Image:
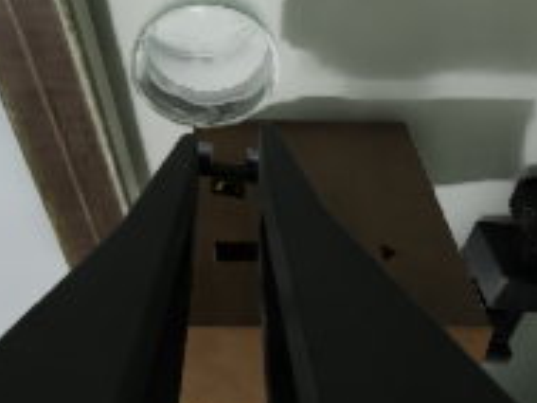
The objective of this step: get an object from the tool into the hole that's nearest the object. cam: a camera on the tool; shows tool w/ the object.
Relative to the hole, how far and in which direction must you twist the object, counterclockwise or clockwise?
Twist it 10° counterclockwise.

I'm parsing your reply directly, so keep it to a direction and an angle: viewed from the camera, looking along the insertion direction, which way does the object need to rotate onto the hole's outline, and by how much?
counterclockwise 10°

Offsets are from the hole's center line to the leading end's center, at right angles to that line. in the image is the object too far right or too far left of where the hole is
too far left

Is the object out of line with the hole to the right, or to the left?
left

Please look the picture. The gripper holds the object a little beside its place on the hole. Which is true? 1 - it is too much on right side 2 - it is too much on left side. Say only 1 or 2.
2

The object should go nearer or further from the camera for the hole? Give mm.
Further, 1.8 mm.

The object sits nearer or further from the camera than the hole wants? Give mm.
Nearer, 1.8 mm.

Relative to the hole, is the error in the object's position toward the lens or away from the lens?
Toward the lens

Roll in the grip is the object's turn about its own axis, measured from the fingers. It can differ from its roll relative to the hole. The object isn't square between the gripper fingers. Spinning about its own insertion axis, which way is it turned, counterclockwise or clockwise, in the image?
clockwise

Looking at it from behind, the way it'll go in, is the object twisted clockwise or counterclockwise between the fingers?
clockwise
